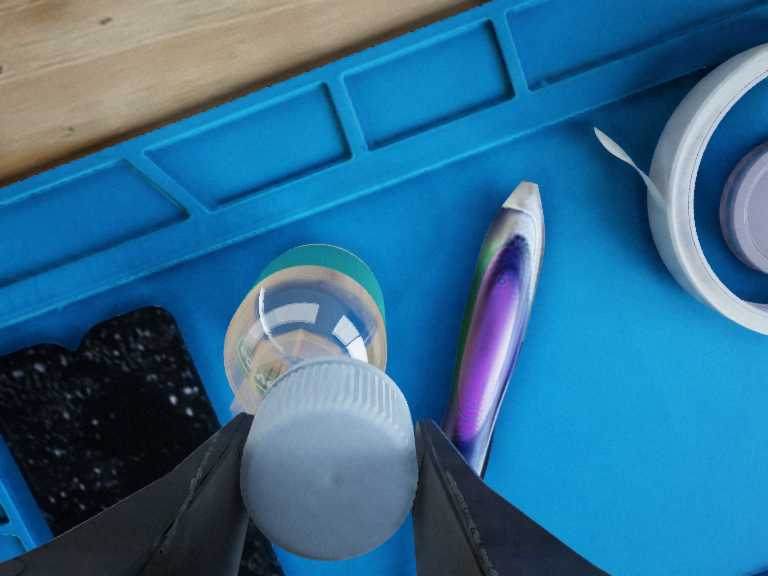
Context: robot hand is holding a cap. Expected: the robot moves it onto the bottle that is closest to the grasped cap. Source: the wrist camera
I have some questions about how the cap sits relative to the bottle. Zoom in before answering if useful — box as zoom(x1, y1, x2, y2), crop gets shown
zoom(140, 230, 470, 560)
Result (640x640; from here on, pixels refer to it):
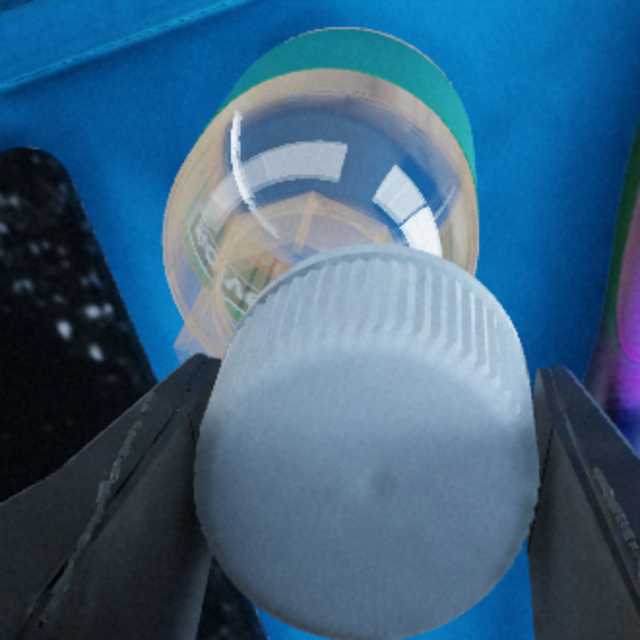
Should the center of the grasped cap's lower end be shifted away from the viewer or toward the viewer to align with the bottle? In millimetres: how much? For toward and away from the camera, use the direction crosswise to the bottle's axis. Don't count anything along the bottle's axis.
3 mm away
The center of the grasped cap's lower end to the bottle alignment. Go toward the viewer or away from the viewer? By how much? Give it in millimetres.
3 mm away
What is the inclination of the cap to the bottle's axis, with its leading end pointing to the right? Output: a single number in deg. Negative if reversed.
0
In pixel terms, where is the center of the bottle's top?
[291, 353]
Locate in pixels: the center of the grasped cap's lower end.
[376, 387]
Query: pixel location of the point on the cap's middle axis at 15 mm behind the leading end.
[369, 452]
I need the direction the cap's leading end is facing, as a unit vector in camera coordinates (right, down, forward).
[-0.02, -0.22, 0.98]
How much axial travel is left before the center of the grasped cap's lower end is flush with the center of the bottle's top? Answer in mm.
13 mm
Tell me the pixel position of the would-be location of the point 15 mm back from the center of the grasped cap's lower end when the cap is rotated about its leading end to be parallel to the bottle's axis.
[369, 452]
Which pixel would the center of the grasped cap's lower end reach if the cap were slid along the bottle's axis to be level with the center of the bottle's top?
[381, 341]
